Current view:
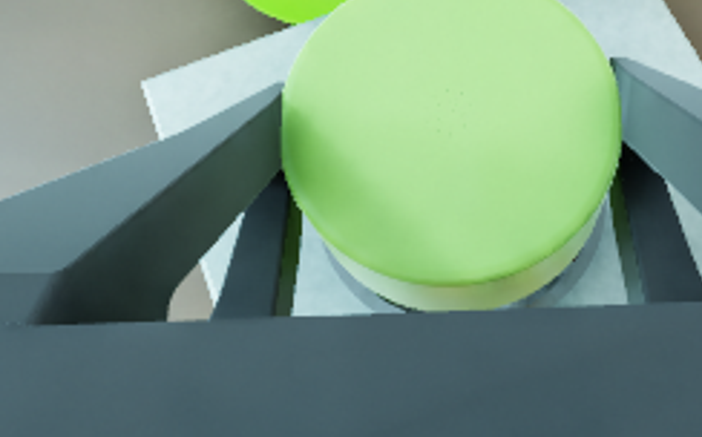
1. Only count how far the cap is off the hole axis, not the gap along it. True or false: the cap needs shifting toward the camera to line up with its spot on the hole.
False
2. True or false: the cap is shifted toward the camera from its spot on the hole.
True
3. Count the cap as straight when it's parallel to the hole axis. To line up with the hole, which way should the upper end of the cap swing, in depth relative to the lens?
Away from the lens
